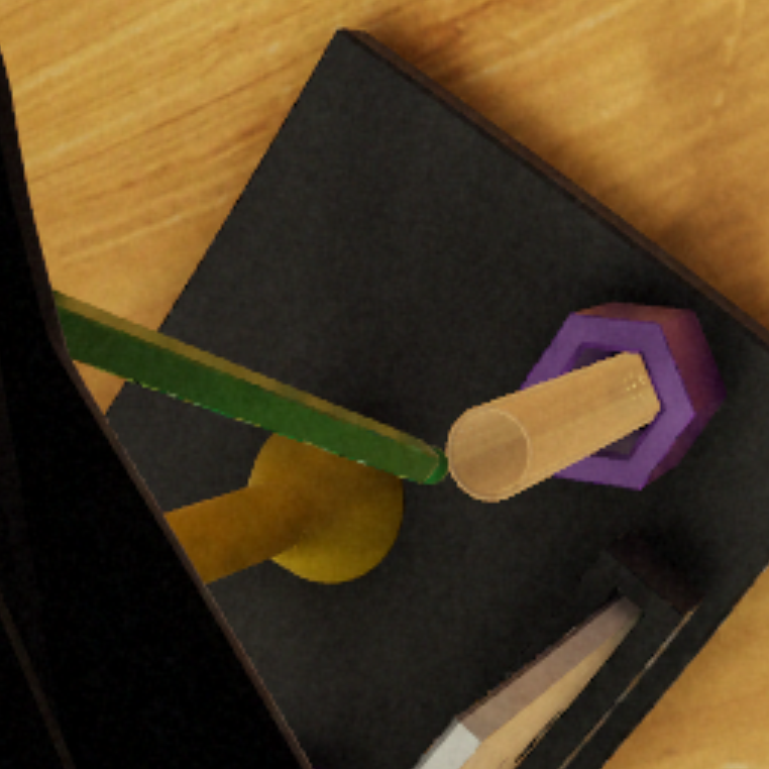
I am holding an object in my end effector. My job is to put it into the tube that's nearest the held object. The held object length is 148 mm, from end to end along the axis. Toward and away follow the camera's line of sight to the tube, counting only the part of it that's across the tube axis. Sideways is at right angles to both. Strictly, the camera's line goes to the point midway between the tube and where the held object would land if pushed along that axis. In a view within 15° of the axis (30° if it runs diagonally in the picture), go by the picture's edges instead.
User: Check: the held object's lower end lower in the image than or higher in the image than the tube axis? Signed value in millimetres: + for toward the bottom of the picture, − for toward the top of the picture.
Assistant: -0.9
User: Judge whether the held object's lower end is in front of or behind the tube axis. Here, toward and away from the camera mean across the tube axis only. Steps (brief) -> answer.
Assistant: Leading end at (437, 467), tube at (489, 453)
Gap along the axis ≈ 14.5 mm
Pushed straight in, it lands at (478, 450)
Its miss has a component of 9.9 px away from the viewer
Scale that way ≈ 7.12 px/mm
Offset = 9.9 / 7.12 = 1.4 mm
Answer: behind
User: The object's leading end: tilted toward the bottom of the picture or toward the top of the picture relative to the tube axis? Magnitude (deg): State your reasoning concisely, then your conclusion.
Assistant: Leading end at (437, 467)
50 mm back along its center line: (255, 399)
If it were straight, that would be at (248, 542)
The difference has a component of 130.7 px toward the top of the picture
At about 10.05 px/mm, that's 130.7 / 10.05 = 13.0 mm
Its rear end leans asin(13.0 / 50) = 15° that way, so its leading end points toward the bottom of the picture
Answer: down, 15°
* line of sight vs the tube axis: 22°
